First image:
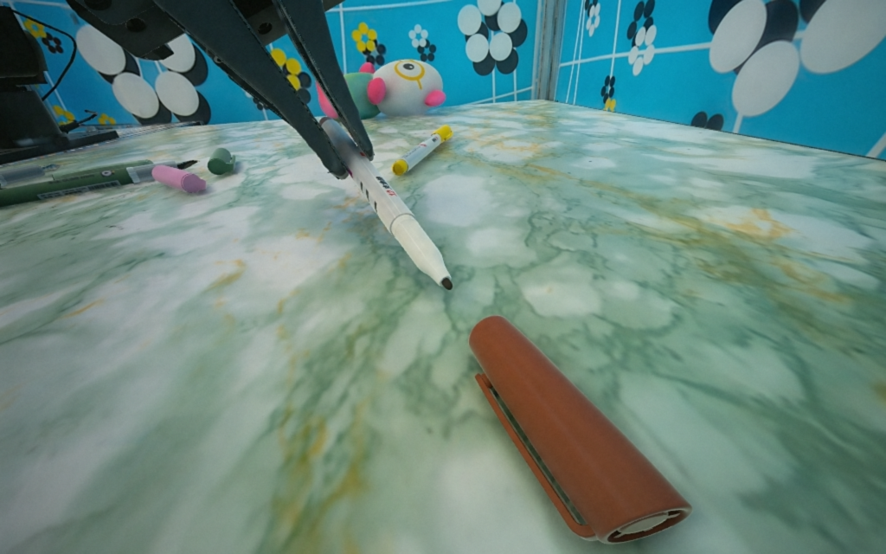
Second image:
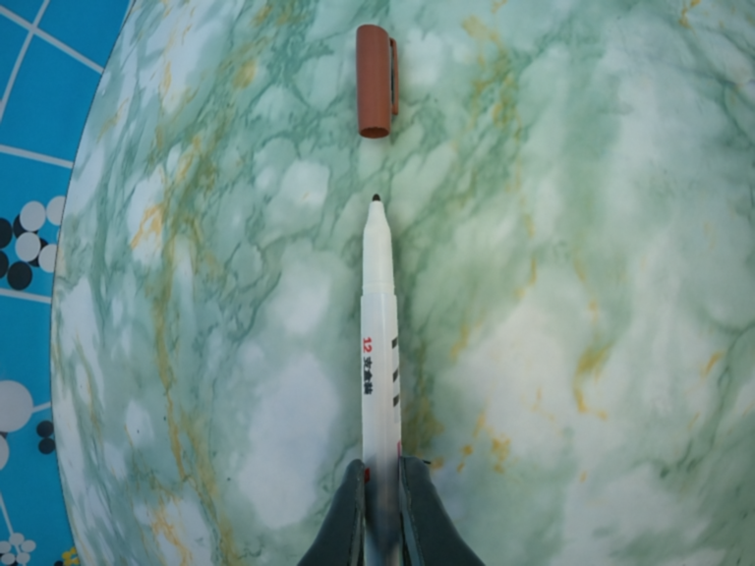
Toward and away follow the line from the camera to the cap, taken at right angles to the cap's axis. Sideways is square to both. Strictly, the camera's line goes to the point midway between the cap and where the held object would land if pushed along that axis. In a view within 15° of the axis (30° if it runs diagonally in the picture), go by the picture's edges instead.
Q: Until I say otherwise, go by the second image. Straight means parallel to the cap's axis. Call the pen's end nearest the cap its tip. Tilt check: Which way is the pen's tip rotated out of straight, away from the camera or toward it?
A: The tip is rotated 15° away from the camera.
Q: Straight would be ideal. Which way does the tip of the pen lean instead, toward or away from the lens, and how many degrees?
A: Away from the lens, 15°
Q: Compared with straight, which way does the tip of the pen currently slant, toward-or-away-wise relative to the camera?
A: Away from the camera
